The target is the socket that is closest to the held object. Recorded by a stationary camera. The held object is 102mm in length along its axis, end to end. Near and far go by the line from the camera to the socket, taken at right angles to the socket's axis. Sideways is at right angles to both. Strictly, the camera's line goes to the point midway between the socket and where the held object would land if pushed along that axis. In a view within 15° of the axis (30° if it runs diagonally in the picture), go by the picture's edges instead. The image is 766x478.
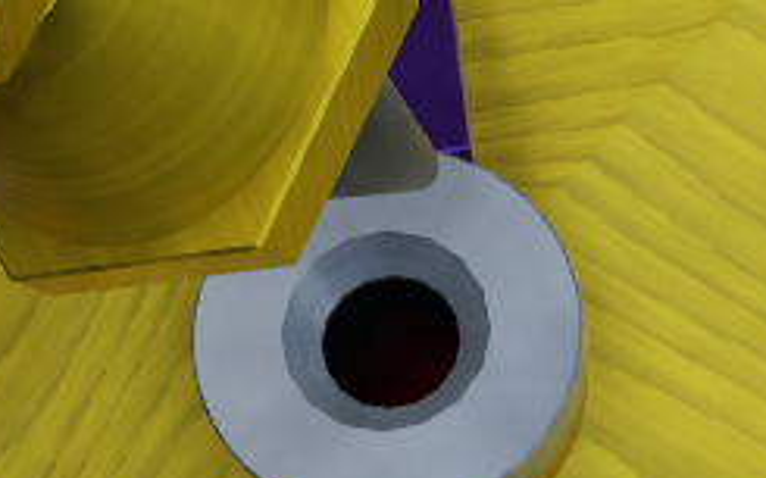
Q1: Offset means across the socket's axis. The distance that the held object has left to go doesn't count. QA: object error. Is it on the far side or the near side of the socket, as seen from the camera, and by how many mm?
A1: Far side, 4.7 mm

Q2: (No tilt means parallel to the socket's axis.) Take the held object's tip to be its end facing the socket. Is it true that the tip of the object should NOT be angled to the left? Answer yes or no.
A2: no

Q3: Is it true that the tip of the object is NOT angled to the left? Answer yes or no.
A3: yes

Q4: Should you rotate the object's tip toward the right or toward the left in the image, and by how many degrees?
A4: Toward the left, 20.2°

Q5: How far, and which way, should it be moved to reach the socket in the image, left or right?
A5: 6.8 mm left
